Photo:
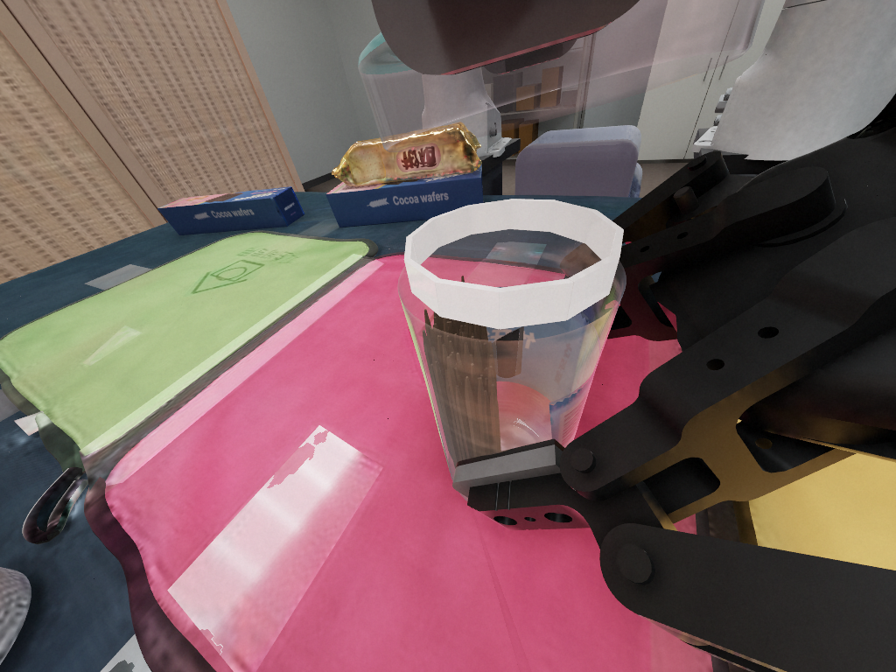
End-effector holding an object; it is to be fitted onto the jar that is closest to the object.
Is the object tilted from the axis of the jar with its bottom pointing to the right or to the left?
right
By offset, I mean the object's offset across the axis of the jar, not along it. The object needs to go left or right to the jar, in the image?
Left
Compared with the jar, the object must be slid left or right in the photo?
Left
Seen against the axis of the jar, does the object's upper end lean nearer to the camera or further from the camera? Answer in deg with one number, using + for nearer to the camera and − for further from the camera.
-1
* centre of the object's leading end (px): [534, 104]
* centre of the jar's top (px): [506, 232]
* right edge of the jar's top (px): [622, 227]
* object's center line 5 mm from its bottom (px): [532, 66]
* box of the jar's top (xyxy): [404, 198, 624, 289]
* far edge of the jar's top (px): [509, 199]
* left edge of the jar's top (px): [407, 237]
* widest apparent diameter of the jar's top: 221 px
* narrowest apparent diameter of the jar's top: 90 px
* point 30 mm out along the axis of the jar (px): [507, 52]
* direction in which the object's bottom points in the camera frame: [0.24, 0.76, 0.61]
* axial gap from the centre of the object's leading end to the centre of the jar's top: 22.8 mm
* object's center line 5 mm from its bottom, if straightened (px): [536, 66]
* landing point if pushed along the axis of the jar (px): [527, 232]
